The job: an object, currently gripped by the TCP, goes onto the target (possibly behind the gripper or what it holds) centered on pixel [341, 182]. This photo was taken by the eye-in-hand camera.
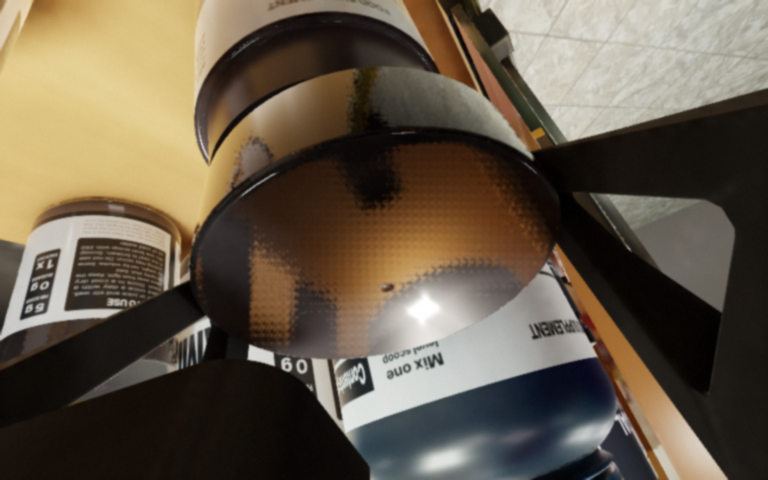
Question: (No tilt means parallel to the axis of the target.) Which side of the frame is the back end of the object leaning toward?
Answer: Left
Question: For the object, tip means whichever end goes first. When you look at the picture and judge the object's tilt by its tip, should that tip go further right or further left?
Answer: The tip should go further left.
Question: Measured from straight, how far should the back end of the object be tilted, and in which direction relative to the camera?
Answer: 10.2°, away from the camera
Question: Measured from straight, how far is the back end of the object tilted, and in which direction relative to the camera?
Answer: 10.2°, toward the camera
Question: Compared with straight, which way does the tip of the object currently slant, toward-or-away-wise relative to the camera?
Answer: Away from the camera
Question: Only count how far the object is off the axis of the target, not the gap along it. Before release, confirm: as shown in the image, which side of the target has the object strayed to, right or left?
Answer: Right
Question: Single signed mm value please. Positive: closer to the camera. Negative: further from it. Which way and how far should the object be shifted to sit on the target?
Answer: -6.5
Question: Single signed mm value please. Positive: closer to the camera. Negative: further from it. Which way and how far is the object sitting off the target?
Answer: 6.5
